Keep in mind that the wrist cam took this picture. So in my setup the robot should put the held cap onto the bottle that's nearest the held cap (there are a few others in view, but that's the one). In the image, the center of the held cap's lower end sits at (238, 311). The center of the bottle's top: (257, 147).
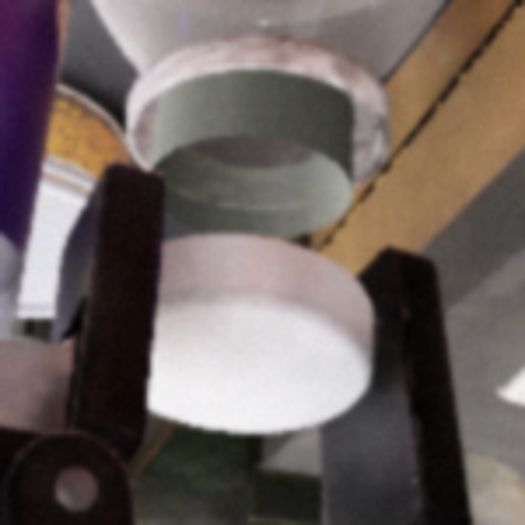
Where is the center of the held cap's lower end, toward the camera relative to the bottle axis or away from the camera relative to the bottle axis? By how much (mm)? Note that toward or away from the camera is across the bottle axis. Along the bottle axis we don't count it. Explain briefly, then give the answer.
Leading end at (238, 311), bottle at (257, 147)
Gap along the axis ≈ 19.5 mm
Pushed straight on, it lands at (246, 184)
Its miss has a component of 38.2 px away from the camera
Scale that way ≈ 3.9 px/mm
Offset = 38.2 / 3.9 = 9.8 mm
So: away, 9.8 mm
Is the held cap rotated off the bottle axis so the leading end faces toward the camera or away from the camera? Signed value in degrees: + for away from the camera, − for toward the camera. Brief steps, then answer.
If it were straight, the held cap would be seen about 66° from end-on
It's seen about 58° from end-on
Its back end leans 66 - 58 = 8° toward the camera, so its leading end points away from the camera
So: 8
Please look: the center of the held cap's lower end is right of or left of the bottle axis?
left
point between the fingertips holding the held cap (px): (248, 241)
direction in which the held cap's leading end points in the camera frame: [0.12, -0.81, 0.58]
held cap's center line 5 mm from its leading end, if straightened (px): (235, 347)
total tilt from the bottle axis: 8°
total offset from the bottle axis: 9.9 mm
